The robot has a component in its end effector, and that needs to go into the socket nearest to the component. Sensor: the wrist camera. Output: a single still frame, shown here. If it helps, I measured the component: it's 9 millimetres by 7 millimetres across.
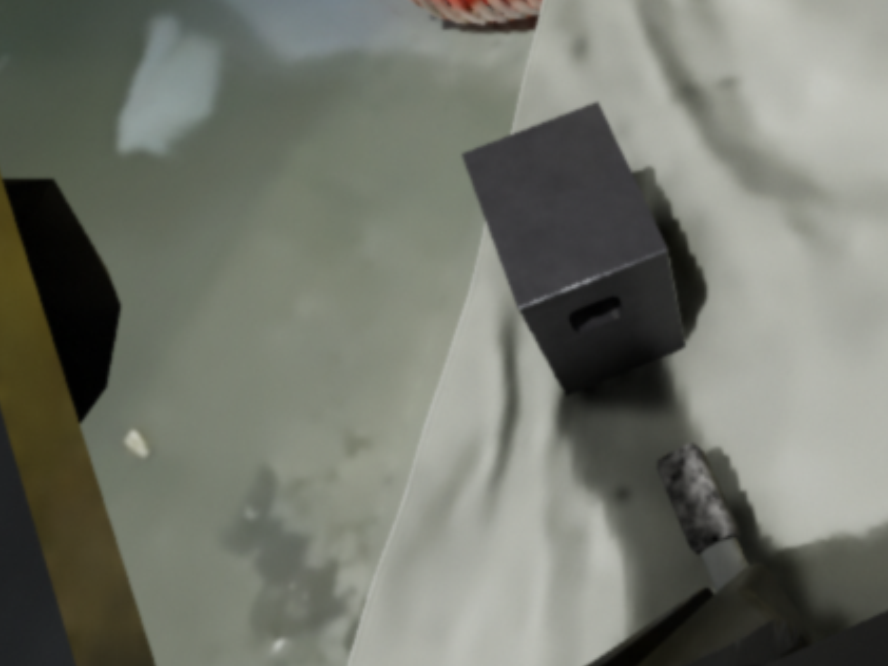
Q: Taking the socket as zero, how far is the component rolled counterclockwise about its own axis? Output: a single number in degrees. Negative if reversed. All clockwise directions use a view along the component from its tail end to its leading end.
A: 14
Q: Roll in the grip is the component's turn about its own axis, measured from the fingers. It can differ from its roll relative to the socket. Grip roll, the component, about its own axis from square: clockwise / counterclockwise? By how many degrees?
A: Clockwise, 6°
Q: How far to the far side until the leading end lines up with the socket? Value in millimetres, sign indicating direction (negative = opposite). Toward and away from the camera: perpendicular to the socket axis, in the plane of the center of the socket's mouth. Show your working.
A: Leading end at (677, 452), socket at (596, 314)
Gap along the axis ≈ 30.8 mm
Pushed straight in, it lands at (622, 322)
Its miss has a component of 17.0 px to the far side
Scale that way ≈ 2.54 px/mm
Offset = 17.0 / 2.54 = 6.7 mm
=> -6.7
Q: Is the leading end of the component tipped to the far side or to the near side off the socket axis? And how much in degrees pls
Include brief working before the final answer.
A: If it were straight, the component would be seen about 70° from end-on
It's seen about 69° from end-on
Its tail end leans 70 - 69 = 1° to the near side, so its leading end points to the far side
=> Far side, 1°
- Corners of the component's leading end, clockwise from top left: (651, 458), (691, 437), (702, 446), (663, 466)
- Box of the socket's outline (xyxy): [568, 296, 622, 332]
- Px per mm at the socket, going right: 5.1
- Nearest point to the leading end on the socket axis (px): (651, 449)
